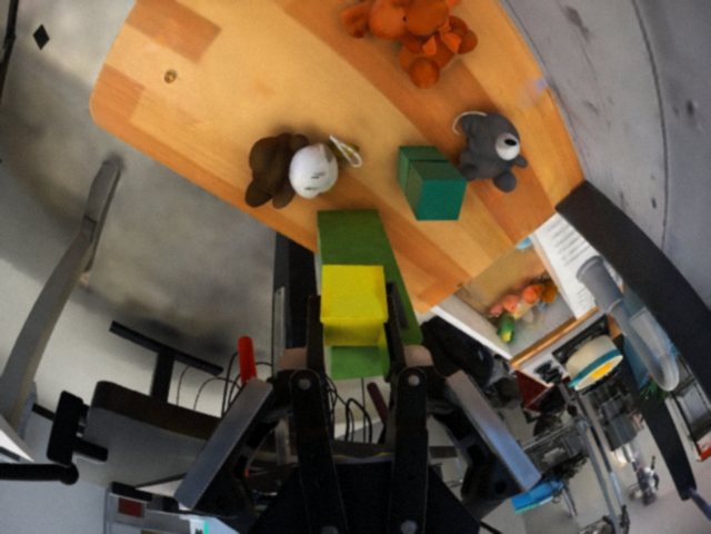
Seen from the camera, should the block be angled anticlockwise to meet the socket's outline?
Yes
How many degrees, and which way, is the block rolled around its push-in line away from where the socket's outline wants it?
6° clockwise.
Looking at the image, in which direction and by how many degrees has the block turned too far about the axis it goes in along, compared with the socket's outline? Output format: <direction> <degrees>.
clockwise 6
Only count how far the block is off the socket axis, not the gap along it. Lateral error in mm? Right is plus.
-10.1 mm
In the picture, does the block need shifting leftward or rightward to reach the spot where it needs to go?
It needs shifting rightward.
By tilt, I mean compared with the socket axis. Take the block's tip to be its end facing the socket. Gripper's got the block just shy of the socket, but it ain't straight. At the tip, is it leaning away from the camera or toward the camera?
Away
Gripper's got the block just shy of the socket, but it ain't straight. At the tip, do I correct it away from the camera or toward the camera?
Toward
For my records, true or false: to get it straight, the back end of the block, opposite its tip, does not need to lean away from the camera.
False
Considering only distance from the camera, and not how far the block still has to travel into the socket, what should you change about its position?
Move it farther from the camera
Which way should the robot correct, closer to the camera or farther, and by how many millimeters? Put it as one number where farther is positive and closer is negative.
+15.6 mm
